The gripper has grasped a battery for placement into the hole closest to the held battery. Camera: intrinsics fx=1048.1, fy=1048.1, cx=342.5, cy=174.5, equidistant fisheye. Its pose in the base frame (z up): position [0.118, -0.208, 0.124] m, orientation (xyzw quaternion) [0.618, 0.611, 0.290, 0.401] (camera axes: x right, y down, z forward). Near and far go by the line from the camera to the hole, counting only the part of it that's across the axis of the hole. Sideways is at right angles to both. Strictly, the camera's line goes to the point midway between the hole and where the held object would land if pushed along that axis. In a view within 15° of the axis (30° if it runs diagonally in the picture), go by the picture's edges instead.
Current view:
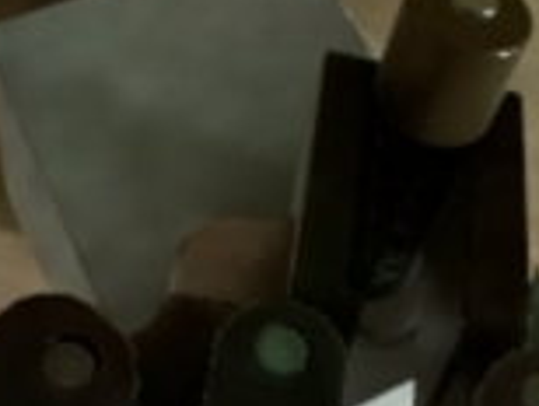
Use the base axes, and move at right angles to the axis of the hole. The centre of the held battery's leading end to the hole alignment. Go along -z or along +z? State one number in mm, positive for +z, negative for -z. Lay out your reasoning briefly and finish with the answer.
Move right ≈ 2.9 mm, along [0.26, 0.92, 0.31]
Move to the far side ≈ -1.8 mm, along [0.08, 0.30, -0.95]
z: 2.9 × 0.31 + -1.8 × -0.95 = 2.6 mm
Answer: +2.6

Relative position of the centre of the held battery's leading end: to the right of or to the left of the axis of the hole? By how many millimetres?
Left, 2.9 mm

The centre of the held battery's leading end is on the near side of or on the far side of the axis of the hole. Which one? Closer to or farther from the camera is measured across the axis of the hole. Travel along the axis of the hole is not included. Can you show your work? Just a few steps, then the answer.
Leading end at x=364, y=262, hole at x=374, y=285
Gap along the axis ≈ 1.5 mm
Pushed straight in, it lands at x=361, y=266
Its miss has a component of 11.3 px to the far side
Scale that way ≈ 6.35 px/mm
Offset = 11.3 / 6.35 = 1.8 mm
Answer: Far side

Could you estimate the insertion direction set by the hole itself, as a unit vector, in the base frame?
[0.96, -0.27, 0.00]

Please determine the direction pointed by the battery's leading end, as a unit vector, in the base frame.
[0.95, -0.28, 0.16]

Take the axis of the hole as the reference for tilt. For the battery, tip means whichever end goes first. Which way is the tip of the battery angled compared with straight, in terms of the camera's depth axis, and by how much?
Toward the camera, 9°

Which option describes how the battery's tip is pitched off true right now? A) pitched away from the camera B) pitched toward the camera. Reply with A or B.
B

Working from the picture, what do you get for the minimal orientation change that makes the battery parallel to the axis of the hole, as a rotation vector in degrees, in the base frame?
[3, 9, 1]

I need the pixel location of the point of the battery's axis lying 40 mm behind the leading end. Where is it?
x=447, y=63

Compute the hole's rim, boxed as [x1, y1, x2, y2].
[319, 235, 429, 339]

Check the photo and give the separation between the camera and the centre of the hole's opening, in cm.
14.7 cm

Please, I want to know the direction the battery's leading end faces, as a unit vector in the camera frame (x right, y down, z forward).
[-0.22, 0.61, 0.76]

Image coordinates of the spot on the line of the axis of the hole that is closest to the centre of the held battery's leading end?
x=377, y=281
